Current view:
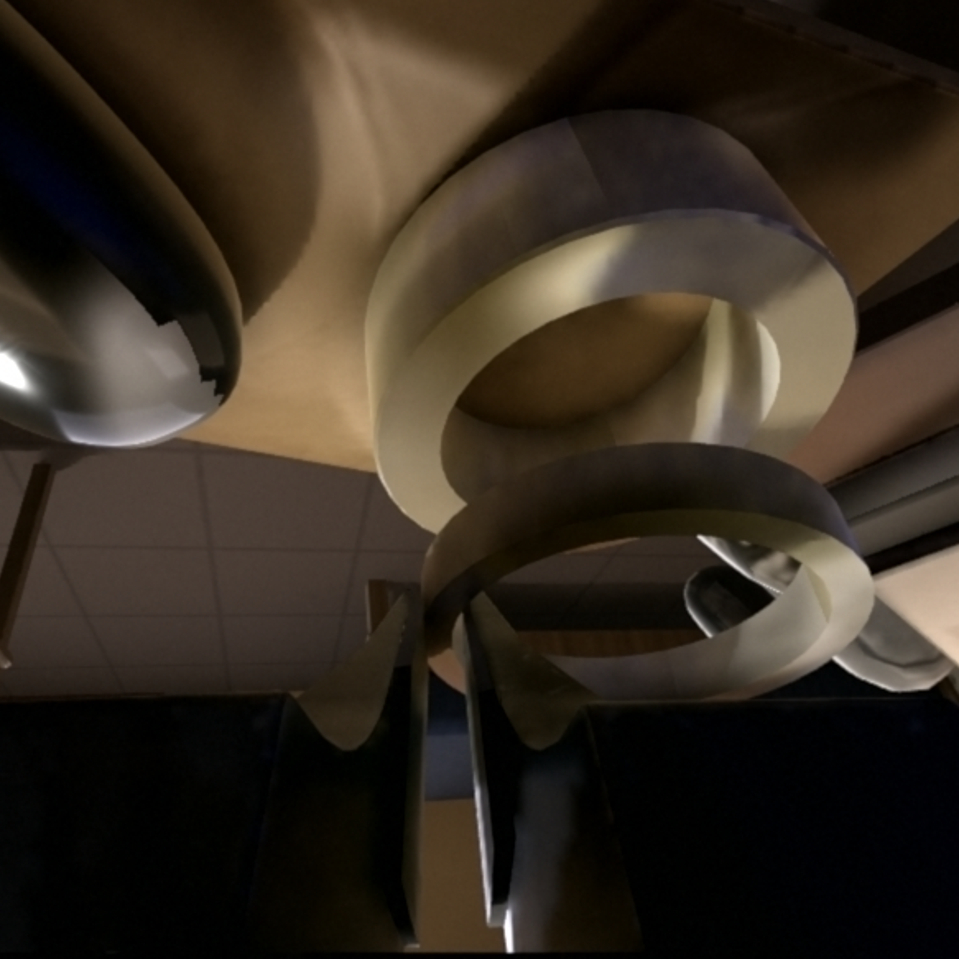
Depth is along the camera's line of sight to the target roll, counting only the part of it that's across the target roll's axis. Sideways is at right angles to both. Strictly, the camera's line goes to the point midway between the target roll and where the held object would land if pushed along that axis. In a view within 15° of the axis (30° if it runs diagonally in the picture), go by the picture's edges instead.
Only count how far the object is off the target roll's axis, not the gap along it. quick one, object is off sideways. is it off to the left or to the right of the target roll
to the left
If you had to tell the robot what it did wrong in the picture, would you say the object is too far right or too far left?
I'd say it's too far left.
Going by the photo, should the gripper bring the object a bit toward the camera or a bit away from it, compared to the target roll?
A bit toward the camera, 13 mm.
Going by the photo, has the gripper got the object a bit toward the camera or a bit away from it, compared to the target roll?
A bit away from the camera, 13 mm.
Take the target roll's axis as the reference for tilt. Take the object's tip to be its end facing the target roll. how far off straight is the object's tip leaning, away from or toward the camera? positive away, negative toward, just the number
+6°
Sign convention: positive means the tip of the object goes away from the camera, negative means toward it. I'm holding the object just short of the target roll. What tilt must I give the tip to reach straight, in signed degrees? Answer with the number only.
-6
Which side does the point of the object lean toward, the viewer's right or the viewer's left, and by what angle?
The viewer's right, 6°
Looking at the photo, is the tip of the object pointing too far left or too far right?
It's pointing too far right.
